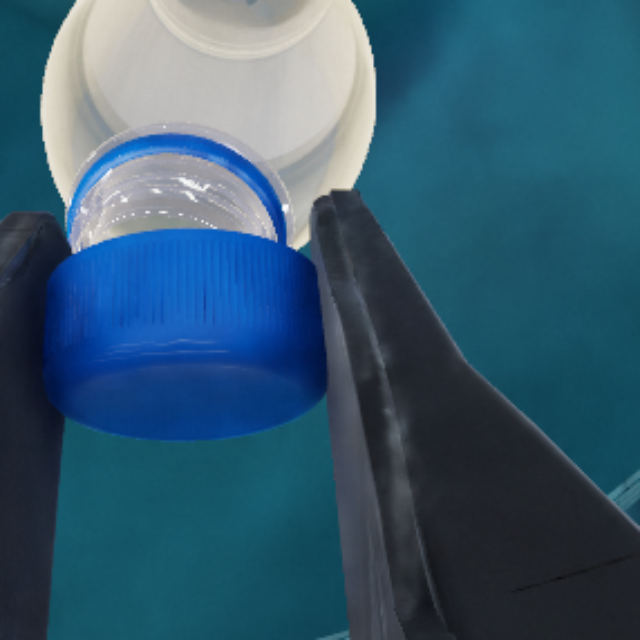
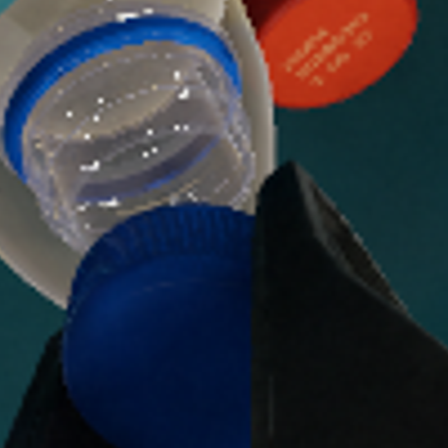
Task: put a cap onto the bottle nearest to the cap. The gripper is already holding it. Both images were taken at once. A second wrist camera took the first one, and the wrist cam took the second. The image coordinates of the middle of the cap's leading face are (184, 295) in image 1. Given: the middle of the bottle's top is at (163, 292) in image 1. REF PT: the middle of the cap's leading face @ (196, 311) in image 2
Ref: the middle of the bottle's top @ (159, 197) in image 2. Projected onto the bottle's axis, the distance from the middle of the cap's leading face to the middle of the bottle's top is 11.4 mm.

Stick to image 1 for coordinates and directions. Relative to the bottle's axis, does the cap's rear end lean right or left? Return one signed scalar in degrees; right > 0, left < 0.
12
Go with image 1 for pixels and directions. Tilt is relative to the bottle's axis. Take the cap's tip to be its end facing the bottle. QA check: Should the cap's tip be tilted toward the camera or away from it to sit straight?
The tip should be tilted 28° away from the camera.
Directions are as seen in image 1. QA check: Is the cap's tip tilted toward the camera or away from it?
The tip is tilted 28° toward the camera.
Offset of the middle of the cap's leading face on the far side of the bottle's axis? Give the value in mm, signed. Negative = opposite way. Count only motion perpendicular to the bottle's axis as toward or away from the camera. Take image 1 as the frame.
-8.1
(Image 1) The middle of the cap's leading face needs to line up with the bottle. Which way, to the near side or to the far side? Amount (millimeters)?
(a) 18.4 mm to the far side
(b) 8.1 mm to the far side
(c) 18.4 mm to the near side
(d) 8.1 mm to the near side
b
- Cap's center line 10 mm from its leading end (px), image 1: (186, 380)
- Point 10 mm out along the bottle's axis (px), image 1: (152, 340)
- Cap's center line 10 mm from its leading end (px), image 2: (192, 361)
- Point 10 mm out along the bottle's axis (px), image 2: (187, 262)
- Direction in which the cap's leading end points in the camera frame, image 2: [0.00, -0.56, 0.83]
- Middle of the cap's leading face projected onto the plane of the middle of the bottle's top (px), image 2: (165, 238)
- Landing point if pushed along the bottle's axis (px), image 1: (195, 242)
